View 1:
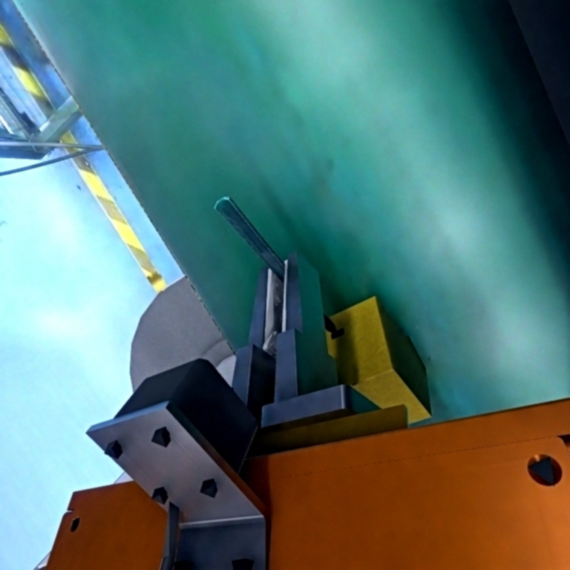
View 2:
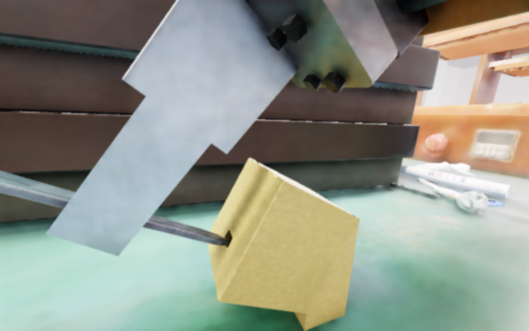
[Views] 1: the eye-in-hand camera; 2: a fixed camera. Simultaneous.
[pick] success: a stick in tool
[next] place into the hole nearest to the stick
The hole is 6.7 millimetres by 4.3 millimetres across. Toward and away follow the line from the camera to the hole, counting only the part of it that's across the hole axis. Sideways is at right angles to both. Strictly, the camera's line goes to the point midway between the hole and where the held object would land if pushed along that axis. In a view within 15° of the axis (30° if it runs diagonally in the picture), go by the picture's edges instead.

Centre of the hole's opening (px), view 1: (337, 333)
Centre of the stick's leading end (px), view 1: (335, 332)
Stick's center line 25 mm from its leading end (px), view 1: (306, 298)
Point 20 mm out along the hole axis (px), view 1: (314, 307)
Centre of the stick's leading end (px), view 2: (227, 242)
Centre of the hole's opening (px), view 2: (228, 238)
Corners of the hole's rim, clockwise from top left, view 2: (229, 228), (232, 238), (227, 248), (223, 238)
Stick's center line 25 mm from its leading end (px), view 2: (157, 224)
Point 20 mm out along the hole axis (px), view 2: (175, 222)
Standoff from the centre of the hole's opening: 0 mm
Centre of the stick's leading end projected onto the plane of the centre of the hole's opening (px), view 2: (227, 242)
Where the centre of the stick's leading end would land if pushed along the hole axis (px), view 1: (335, 332)
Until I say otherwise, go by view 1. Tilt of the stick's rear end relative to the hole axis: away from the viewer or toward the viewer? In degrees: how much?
1° away
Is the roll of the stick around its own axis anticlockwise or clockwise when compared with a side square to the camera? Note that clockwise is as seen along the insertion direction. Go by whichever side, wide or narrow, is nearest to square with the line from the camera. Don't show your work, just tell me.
Clockwise
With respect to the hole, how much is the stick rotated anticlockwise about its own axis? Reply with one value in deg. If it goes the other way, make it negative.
-1
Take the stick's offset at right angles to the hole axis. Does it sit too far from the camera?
Yes.
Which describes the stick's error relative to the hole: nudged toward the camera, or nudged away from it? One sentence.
It's nudged away from the camera.
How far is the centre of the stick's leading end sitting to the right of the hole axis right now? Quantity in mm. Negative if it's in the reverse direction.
0
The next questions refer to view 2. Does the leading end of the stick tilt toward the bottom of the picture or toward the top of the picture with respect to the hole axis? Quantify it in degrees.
1° up
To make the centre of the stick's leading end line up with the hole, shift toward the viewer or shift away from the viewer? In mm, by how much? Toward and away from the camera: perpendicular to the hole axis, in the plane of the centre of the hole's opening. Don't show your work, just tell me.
0 mm
